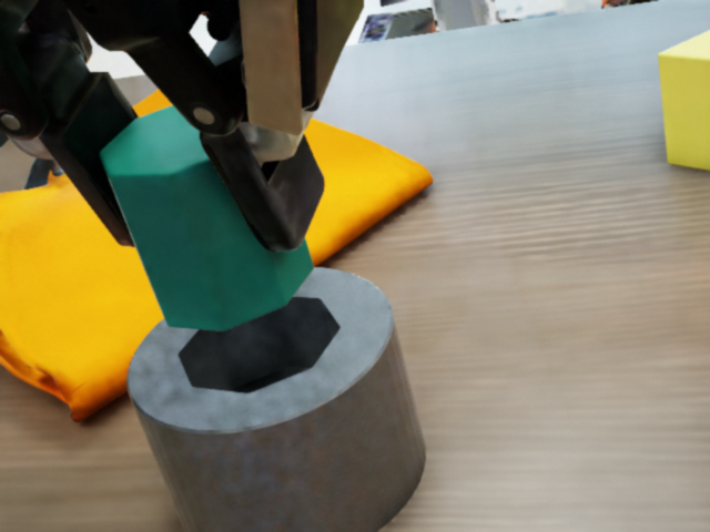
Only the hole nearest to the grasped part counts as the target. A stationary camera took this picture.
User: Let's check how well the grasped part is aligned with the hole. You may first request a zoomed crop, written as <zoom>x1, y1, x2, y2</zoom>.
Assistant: <zoom>0, 60, 400, 460</zoom>
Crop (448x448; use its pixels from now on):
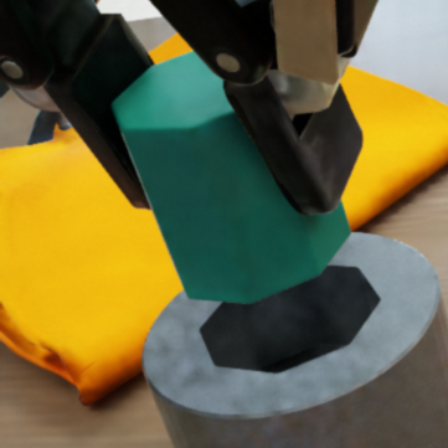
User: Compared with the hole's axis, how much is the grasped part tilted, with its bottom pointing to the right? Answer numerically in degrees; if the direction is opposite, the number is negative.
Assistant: 1
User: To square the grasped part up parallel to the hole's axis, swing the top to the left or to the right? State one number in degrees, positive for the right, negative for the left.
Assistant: 1
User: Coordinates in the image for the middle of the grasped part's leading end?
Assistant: x=262, y=251
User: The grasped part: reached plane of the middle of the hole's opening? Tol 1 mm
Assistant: no
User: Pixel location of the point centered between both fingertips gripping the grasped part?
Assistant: x=250, y=179
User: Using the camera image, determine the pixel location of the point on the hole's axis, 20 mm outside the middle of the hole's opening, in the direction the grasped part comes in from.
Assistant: x=263, y=237
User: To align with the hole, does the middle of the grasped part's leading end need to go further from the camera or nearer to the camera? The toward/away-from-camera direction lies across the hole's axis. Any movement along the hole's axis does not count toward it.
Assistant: nearer
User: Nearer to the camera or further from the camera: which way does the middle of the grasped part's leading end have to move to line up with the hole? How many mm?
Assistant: nearer, 5.7 mm
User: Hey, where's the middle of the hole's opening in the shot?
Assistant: x=289, y=314
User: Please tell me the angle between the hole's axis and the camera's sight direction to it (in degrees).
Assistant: 57°
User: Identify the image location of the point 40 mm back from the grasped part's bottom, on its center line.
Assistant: x=204, y=84
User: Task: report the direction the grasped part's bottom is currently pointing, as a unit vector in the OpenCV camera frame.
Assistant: [0.23, 0.82, 0.52]
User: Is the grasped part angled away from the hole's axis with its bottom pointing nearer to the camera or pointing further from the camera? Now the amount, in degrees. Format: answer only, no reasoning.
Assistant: further, 1°
